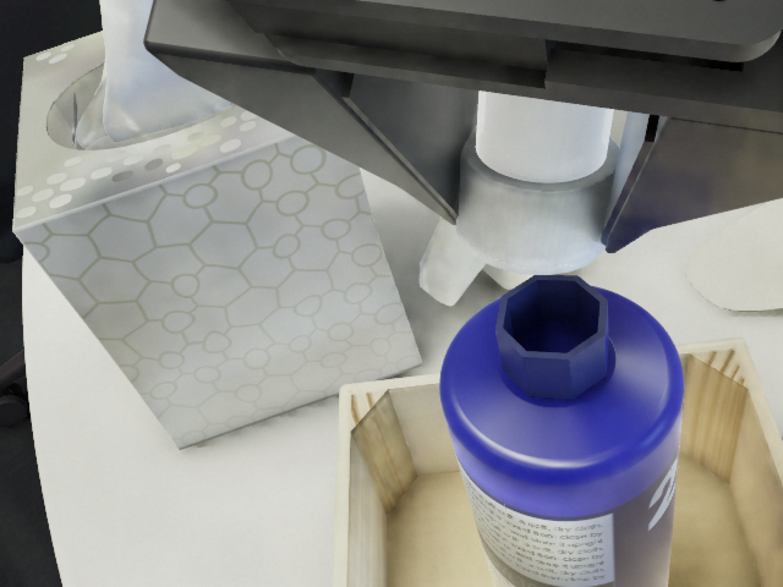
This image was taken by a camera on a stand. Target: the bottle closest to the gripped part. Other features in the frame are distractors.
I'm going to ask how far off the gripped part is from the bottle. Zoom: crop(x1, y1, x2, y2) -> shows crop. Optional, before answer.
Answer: crop(310, 0, 740, 430)
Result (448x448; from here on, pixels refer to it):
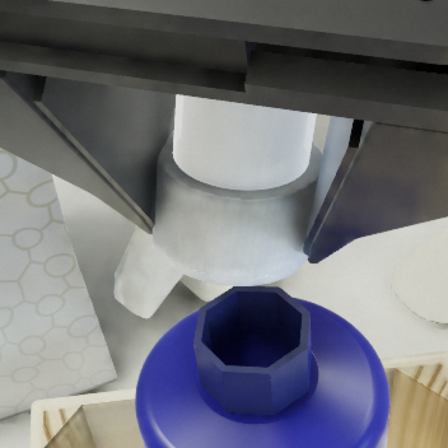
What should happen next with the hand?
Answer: Swing the gripped part's top 10.1 degrees left and 9.0 degrees toward the camera, pivoting on its leading end. Shift the gripped part 1.9 mm right and 6.7 mm toward the camera. Then slide it straight on.
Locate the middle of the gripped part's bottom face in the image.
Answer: [231, 238]
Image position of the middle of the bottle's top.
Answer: [251, 327]
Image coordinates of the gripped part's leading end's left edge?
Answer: [152, 235]
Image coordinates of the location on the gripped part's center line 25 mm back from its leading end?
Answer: [245, 108]
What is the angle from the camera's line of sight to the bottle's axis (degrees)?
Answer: 39.7 degrees
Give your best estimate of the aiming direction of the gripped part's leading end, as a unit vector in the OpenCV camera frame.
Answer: [0.02, 0.77, 0.64]
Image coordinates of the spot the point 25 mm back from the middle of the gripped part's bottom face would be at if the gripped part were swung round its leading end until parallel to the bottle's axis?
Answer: [218, 124]
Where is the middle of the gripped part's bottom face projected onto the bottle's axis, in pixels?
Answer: [245, 264]
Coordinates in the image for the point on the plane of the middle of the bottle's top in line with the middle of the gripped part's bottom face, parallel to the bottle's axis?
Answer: [238, 302]
